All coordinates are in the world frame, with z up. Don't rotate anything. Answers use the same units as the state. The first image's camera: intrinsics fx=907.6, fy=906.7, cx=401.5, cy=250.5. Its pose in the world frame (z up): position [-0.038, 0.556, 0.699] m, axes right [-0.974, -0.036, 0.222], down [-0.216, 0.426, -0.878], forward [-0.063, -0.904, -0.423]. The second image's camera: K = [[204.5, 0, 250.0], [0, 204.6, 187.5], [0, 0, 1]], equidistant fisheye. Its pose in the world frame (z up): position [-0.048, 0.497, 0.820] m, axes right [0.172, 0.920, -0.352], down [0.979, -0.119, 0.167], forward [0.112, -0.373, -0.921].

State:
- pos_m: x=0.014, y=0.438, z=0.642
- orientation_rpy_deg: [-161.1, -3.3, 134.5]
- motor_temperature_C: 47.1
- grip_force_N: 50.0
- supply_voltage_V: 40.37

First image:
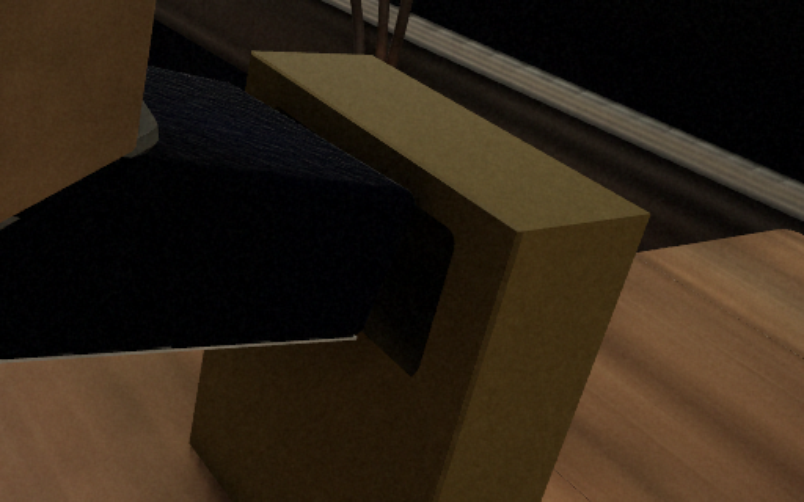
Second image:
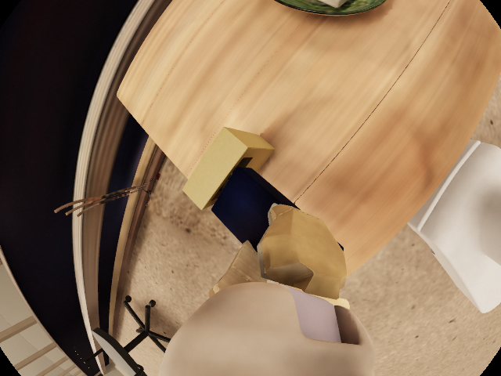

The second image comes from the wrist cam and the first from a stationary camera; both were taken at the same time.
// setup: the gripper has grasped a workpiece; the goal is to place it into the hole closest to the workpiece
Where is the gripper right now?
x=0.014, y=0.438, z=0.642

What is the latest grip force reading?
50.0 N

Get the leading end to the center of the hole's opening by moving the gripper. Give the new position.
x=0.005, y=0.441, z=0.639
